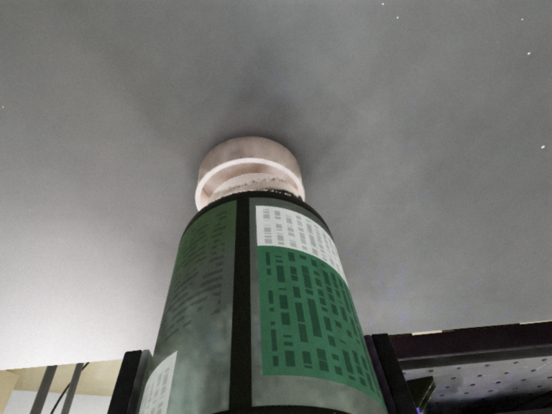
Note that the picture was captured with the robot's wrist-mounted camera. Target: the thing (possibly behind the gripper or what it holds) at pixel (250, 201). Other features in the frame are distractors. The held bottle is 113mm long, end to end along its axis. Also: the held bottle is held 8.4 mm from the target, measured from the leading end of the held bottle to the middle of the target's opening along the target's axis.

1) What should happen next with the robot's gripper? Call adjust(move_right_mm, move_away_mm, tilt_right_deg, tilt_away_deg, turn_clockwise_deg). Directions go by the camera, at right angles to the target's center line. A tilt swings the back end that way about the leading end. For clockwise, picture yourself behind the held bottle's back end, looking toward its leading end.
adjust(-2.3, -2.0, 0, 12, 0)
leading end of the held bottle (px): (255, 217)
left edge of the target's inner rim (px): (200, 203)
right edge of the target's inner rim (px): (300, 200)
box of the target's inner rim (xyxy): [199, 162, 299, 233]
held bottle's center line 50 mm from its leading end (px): (258, 295)
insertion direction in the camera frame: [-0.06, -0.71, 0.70]
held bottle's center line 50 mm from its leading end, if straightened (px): (259, 312)
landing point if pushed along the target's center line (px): (255, 204)
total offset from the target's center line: 3.1 mm
